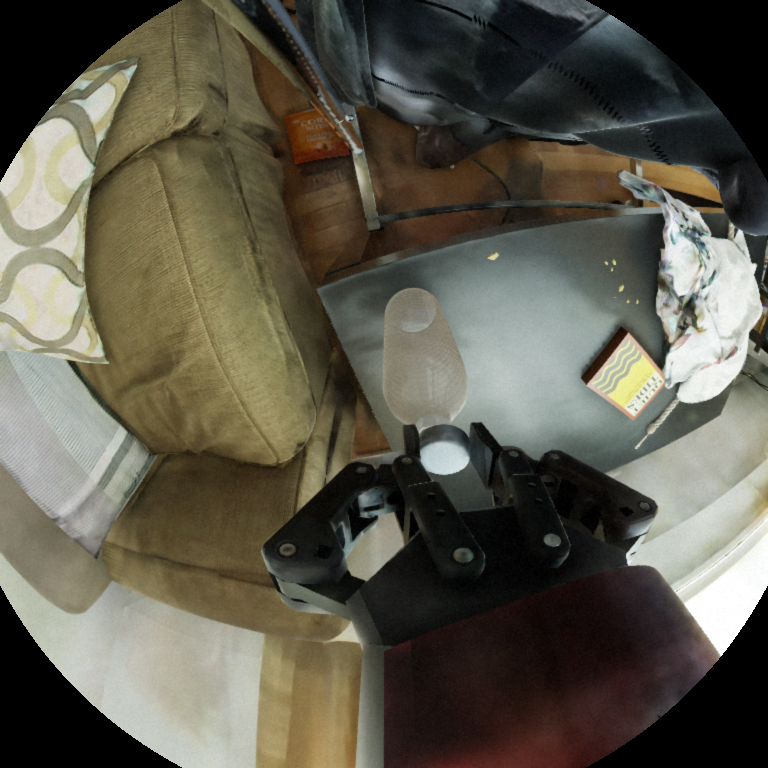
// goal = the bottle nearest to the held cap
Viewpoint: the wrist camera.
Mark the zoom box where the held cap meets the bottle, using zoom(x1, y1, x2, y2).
zoom(400, 380, 500, 480)
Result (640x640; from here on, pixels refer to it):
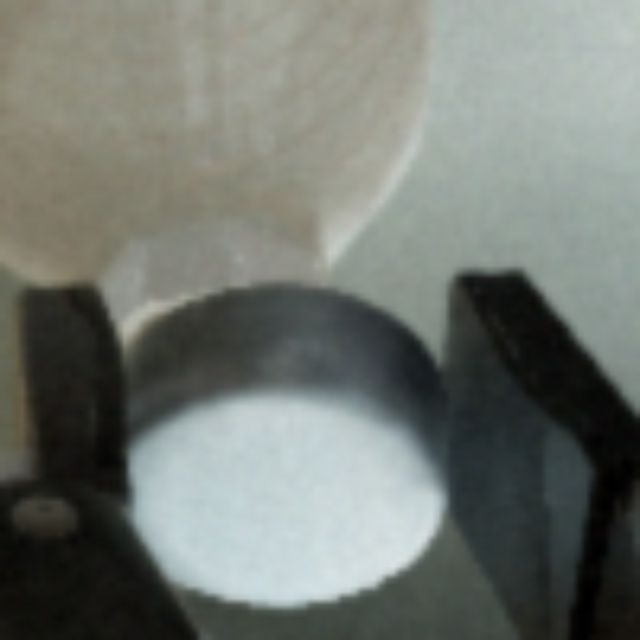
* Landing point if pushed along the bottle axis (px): x=273, y=361
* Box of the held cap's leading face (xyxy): [118, 279, 446, 507]
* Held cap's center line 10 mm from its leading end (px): x=274, y=482
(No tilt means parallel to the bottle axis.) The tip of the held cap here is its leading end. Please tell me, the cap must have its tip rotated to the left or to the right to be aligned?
To the left.
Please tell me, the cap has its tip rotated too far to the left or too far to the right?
Too far to the right.
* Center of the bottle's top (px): x=215, y=379
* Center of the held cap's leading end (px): x=281, y=400
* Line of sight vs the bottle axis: 47°
